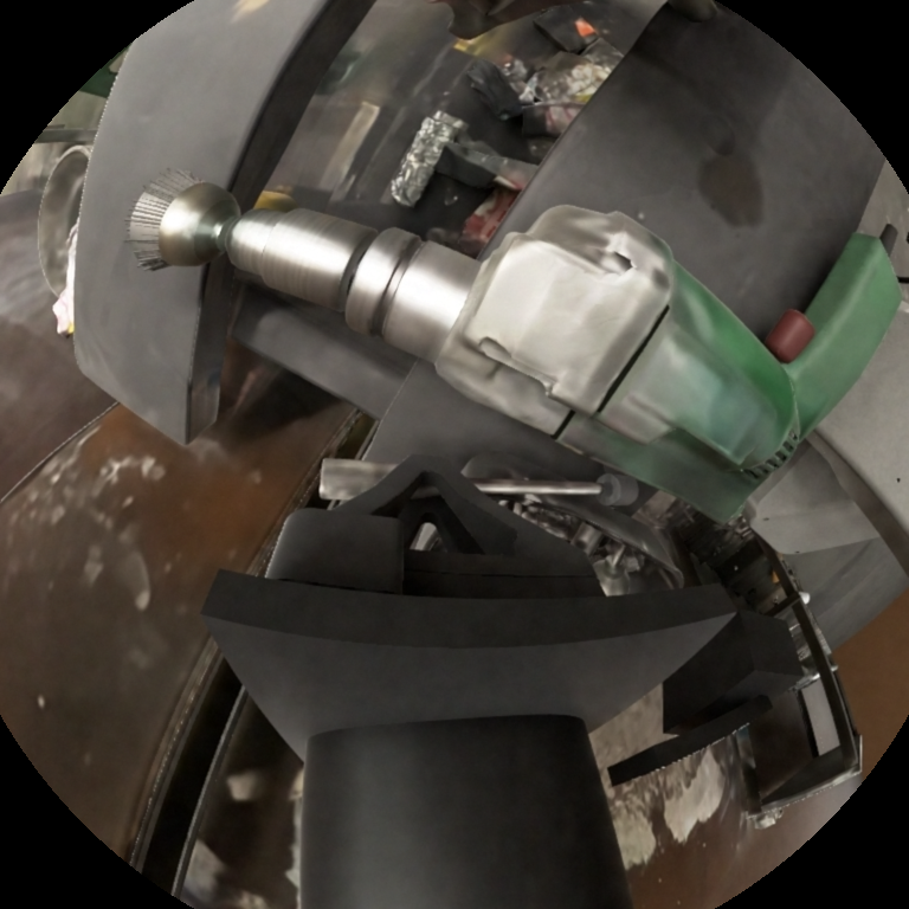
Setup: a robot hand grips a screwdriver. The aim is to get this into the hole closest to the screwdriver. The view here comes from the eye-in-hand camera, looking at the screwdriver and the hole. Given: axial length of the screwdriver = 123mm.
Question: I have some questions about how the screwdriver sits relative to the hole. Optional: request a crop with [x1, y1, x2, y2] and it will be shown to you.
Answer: [530, 430, 650, 550]
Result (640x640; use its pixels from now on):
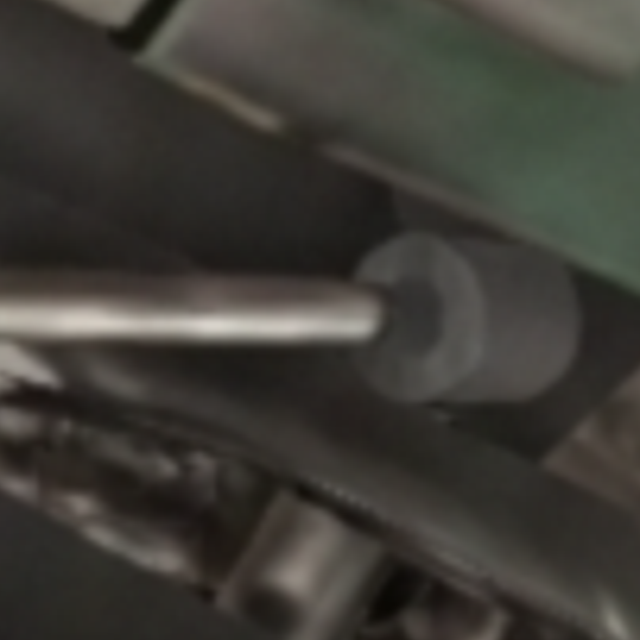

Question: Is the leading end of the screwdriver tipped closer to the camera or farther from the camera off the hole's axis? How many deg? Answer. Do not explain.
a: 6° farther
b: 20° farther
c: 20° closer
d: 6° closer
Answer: c

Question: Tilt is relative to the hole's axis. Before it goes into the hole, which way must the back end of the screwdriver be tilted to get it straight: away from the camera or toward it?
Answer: The back end must be tilted 20° toward the camera.

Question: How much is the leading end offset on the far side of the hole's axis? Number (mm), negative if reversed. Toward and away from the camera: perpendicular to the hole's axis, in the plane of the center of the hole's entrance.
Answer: +0.4
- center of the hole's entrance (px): (411, 318)
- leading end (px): (385, 312)
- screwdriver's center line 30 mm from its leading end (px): (98, 305)
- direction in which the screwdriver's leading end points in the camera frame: [0.96, 0.06, 0.26]
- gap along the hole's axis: 4.0 mm
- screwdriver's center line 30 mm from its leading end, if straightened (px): (185, 302)
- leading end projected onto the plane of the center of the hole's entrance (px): (407, 313)
